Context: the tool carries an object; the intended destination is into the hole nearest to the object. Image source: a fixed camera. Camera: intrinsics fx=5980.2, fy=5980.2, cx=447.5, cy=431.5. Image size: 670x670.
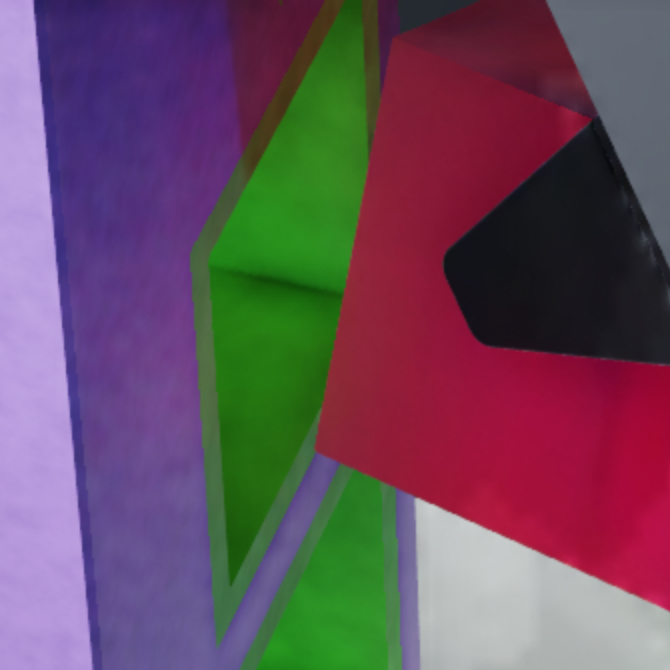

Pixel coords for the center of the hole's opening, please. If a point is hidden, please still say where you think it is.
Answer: x=295, y=280

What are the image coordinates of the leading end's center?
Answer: x=471, y=191

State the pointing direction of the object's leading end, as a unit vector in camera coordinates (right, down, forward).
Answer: [-0.82, -0.37, 0.43]

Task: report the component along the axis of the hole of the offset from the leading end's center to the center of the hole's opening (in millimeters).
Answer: 19.5

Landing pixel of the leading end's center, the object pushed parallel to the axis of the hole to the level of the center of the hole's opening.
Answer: x=307, y=157

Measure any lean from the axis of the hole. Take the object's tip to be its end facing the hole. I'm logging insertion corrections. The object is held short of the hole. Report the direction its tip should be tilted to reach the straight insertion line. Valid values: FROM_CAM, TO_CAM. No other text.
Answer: TO_CAM

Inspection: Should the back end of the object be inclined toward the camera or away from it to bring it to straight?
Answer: The back end should be inclined 12° away from the camera.

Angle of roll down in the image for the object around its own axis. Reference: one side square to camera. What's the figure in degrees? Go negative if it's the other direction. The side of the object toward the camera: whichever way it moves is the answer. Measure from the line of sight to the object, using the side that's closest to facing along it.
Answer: 26

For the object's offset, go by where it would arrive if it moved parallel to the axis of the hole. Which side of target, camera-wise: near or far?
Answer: Near.

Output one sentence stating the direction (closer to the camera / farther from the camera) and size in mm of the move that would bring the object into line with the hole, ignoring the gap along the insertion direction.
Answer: Move it 5.9 mm farther from the camera.

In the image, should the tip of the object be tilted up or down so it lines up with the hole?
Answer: down

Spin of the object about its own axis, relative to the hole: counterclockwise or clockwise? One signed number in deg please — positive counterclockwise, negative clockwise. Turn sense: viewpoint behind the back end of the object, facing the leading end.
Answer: -22

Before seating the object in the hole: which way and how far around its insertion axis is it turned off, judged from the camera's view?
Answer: clockwise 22°
